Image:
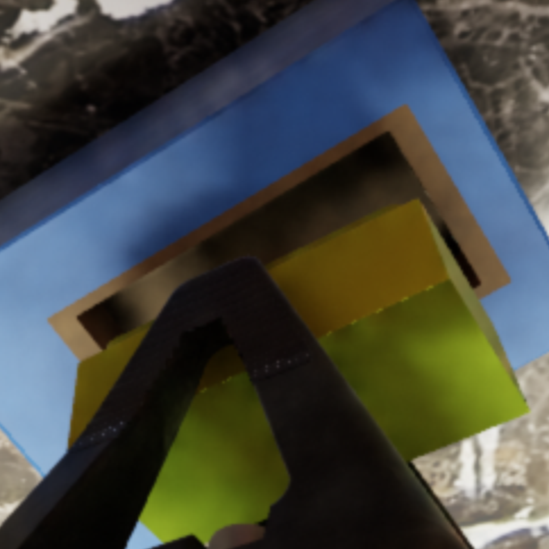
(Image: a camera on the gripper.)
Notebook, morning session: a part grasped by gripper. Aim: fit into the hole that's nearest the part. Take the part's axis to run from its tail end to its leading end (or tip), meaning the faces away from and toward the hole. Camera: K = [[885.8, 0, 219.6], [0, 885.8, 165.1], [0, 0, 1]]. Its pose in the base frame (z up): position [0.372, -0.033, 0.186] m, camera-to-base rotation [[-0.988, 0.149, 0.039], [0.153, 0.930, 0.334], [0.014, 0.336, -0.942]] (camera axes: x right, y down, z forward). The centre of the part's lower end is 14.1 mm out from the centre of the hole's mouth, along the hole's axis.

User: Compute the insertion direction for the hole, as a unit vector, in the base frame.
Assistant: [0.00, 0.00, -1.00]
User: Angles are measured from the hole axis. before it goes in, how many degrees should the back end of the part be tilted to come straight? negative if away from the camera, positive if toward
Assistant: +14°
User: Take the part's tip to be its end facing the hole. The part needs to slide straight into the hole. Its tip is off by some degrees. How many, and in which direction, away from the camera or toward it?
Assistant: 14 degrees, toward the camera.
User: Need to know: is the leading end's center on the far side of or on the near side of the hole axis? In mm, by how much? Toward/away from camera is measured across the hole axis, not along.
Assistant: Near side, 3 mm
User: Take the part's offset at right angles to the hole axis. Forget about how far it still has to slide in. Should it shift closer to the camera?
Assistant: No
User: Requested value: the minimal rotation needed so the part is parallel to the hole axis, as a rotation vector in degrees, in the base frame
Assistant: [14, -1, 0]
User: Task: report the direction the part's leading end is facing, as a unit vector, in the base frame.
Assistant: [-0.01, -0.23, -0.97]
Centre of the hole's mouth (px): x=278, y=300
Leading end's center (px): x=281, y=323
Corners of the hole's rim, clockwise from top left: x=75, y=316, x=388, y=129, x=482, y=284, x=181, y=450
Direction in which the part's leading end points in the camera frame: [-0.04, -0.55, 0.84]
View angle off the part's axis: 44 deg
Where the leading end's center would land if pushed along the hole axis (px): x=275, y=285
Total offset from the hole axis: 3 mm
